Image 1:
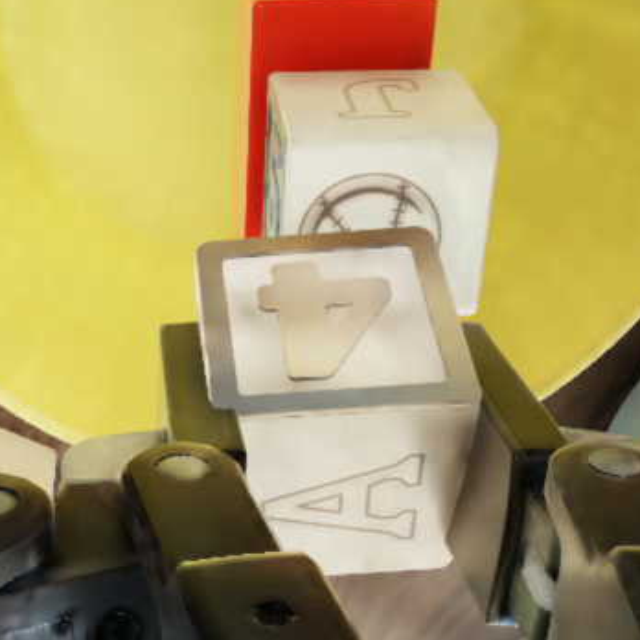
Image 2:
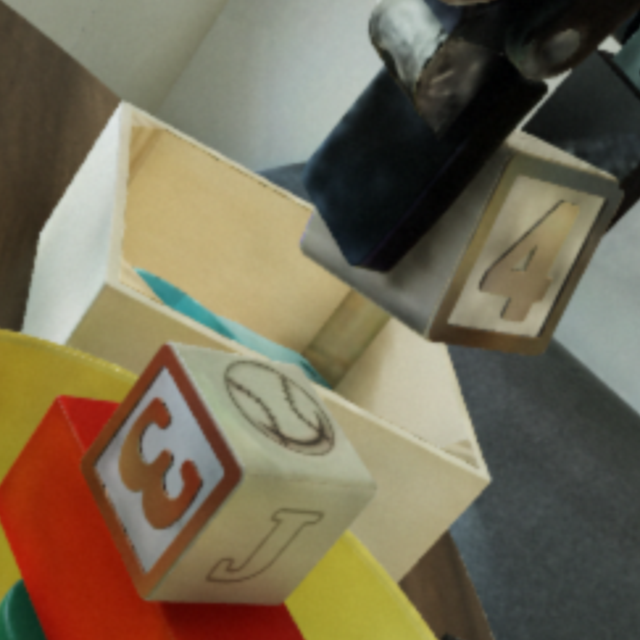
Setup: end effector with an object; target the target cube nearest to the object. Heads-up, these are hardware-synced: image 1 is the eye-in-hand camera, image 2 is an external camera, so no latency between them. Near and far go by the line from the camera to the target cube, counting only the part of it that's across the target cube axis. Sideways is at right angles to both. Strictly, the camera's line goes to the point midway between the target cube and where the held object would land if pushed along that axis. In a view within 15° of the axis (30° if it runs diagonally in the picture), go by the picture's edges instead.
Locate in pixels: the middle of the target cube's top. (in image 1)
(385, 230)
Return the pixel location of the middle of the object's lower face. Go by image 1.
(308, 321)
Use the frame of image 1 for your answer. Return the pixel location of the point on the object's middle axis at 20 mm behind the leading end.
(330, 432)
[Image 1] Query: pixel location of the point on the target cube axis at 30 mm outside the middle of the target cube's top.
(422, 326)
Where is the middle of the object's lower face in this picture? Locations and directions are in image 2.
(416, 305)
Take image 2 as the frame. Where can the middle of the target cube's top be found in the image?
(274, 412)
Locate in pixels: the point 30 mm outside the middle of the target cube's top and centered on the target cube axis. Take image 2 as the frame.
(385, 272)
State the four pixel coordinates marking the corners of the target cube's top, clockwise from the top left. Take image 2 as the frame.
(165, 336), (299, 361), (384, 489), (244, 473)
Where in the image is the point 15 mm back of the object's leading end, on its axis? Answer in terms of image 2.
(457, 219)
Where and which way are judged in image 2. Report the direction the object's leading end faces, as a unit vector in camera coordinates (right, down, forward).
[-0.36, 0.88, 0.30]
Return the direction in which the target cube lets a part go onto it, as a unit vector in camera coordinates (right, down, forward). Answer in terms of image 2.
[-0.49, 0.74, 0.46]
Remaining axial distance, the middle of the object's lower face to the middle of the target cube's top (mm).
24.6 mm
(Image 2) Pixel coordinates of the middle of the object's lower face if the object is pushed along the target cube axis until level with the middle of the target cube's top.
(327, 412)
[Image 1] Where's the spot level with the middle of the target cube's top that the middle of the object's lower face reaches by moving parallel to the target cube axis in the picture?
(290, 244)
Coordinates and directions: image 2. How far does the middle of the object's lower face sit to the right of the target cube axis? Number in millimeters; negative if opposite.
6.7
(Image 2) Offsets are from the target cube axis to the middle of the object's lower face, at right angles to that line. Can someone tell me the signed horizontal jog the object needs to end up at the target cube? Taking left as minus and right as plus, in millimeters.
-6.7 mm
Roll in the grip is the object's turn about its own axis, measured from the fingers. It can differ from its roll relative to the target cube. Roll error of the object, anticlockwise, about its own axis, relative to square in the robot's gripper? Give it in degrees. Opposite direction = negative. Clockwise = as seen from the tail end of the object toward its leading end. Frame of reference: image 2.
6
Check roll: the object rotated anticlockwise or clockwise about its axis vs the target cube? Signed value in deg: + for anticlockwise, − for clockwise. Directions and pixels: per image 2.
3
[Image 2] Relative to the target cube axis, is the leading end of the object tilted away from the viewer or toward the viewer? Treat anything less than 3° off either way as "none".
Toward
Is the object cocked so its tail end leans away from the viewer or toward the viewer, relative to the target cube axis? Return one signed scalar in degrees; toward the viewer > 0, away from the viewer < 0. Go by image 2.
-7
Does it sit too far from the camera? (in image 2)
Yes.
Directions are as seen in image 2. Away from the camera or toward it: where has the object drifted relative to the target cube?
Away from it
